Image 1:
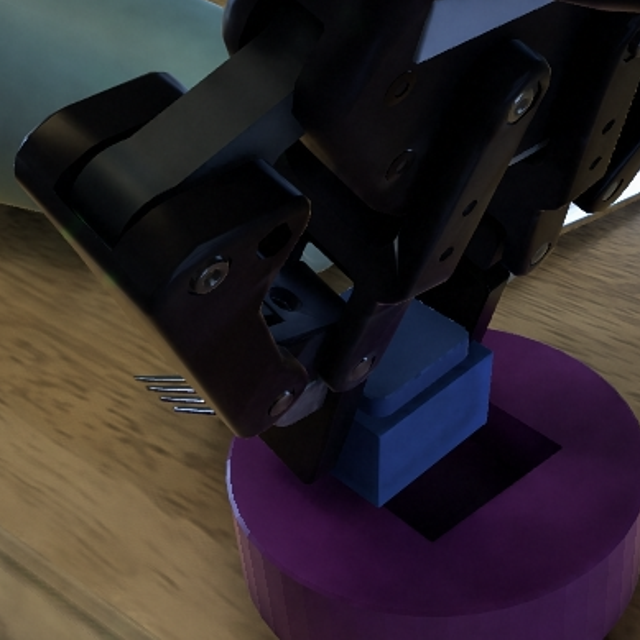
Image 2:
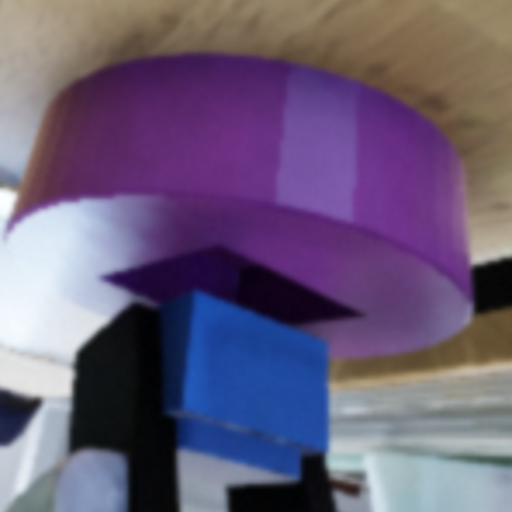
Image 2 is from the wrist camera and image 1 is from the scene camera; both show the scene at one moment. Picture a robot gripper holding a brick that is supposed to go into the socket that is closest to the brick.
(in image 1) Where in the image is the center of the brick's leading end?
x=374, y=423
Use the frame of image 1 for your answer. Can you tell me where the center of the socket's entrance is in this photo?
x=433, y=448
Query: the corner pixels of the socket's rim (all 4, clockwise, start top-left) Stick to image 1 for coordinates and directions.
x=307, y=448, x=434, y=367, x=563, y=447, x=433, y=543
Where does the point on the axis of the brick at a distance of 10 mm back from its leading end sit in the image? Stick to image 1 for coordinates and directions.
x=375, y=387
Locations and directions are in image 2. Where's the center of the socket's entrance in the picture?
x=226, y=296
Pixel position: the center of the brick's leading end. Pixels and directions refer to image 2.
x=212, y=334
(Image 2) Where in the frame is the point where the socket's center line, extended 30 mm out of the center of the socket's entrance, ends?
x=201, y=479
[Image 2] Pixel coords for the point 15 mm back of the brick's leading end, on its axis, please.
x=204, y=416
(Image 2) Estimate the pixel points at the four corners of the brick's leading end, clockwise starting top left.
x=102, y=328, x=194, y=288, x=329, y=341, x=225, y=368
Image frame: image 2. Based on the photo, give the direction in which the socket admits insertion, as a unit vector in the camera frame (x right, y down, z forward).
[0.17, -0.84, 0.52]
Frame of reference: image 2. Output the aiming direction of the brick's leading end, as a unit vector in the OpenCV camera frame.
[0.12, -0.80, 0.59]
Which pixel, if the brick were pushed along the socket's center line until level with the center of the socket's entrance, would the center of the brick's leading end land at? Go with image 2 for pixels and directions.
x=215, y=312
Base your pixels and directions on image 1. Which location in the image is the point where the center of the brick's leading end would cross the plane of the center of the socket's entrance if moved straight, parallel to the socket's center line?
x=376, y=439
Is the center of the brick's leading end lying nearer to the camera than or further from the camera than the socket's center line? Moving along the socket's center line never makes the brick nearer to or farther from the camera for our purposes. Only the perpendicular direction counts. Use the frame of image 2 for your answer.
Further
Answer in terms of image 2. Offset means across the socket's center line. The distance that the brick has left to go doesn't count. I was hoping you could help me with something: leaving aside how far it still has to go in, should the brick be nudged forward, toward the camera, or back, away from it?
forward
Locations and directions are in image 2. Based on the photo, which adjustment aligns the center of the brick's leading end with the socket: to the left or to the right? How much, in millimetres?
1.7 mm right
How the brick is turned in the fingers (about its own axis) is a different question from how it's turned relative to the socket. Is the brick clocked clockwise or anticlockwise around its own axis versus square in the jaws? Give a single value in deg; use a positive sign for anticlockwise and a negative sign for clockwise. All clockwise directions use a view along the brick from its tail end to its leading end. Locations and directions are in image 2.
+2
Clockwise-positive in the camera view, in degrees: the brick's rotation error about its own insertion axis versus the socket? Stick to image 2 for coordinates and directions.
-5°
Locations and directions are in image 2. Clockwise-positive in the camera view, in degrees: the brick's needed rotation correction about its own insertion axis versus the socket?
5°
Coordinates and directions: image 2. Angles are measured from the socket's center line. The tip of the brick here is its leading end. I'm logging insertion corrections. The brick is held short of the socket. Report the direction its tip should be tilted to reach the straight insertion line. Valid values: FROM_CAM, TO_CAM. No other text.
TO_CAM
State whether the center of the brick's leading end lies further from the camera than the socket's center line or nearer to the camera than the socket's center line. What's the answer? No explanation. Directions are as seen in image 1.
Further
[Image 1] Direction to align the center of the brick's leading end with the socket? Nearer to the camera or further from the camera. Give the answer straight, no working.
Nearer
